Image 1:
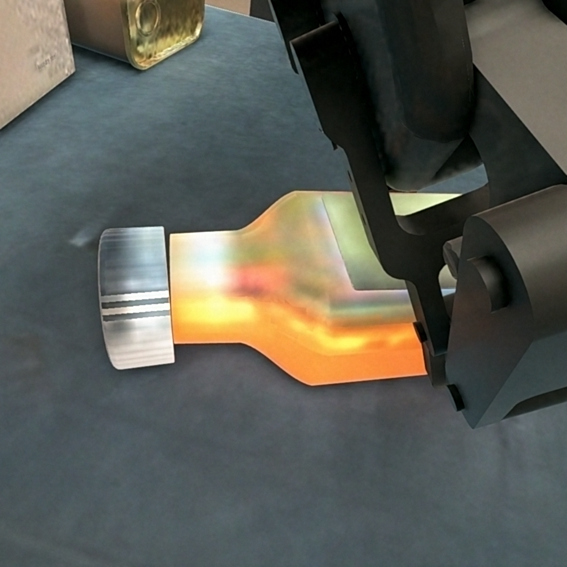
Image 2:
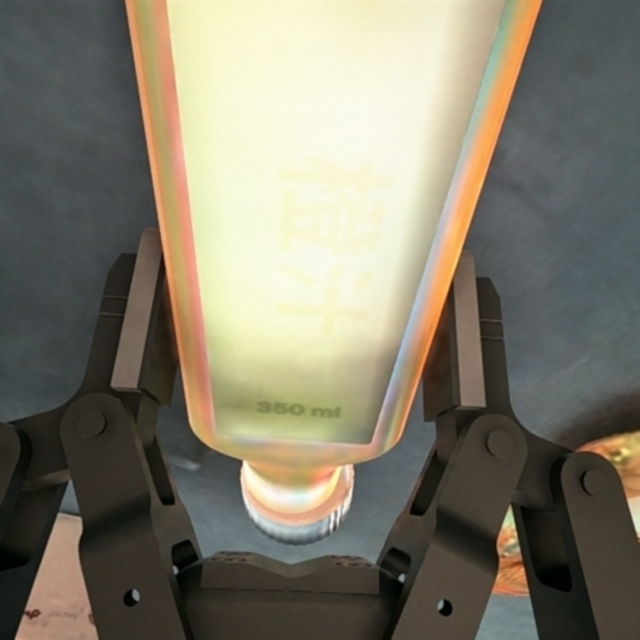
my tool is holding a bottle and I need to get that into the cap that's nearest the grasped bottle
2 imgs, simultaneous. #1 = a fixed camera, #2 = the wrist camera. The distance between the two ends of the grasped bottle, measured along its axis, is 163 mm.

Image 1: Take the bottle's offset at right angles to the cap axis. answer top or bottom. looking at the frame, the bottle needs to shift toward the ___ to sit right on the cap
bottom
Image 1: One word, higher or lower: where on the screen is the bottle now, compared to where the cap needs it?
higher
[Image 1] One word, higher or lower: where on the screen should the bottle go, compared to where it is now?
lower
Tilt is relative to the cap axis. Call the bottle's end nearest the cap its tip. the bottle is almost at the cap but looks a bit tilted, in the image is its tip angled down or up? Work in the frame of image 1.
its tip is angled up.
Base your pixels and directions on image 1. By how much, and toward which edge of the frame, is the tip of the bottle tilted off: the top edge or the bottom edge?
2.6° toward the top edge
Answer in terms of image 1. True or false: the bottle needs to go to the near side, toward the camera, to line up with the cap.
True
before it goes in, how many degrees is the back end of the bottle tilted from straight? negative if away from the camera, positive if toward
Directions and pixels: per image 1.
+2.4°
